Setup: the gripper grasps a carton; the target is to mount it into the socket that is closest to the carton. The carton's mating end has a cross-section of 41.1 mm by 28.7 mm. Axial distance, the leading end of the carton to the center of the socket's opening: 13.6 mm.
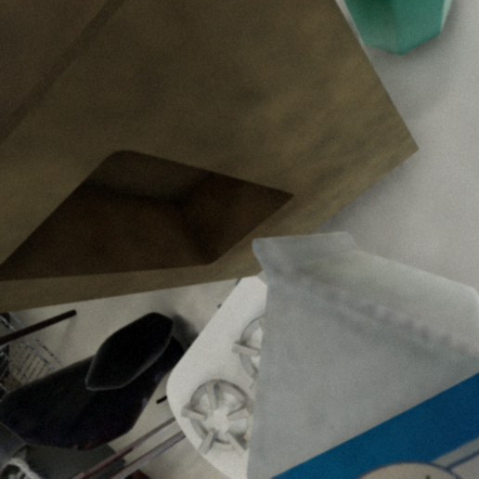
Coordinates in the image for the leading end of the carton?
(311, 234)
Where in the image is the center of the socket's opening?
(181, 227)
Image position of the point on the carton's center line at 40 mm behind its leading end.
(424, 422)
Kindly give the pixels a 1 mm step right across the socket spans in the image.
5.7
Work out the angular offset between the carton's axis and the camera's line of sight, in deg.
78 degrees
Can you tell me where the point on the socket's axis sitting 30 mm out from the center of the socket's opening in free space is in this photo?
(251, 372)
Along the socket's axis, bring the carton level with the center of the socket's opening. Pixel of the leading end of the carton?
(279, 182)
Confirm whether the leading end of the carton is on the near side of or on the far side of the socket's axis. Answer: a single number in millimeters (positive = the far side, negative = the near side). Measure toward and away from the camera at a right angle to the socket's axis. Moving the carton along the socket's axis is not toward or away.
0.7
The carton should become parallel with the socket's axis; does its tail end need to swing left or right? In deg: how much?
0 degrees
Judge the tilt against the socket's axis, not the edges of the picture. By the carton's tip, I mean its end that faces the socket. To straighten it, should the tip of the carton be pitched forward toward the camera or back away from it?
The tip should be pitched back away from the camera.
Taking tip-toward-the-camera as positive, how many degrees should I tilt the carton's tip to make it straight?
-4 degrees
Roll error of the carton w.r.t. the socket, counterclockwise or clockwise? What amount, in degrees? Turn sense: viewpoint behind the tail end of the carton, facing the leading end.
counterclockwise, 1 degree
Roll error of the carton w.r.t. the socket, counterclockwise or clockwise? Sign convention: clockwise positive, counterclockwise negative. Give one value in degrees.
-1
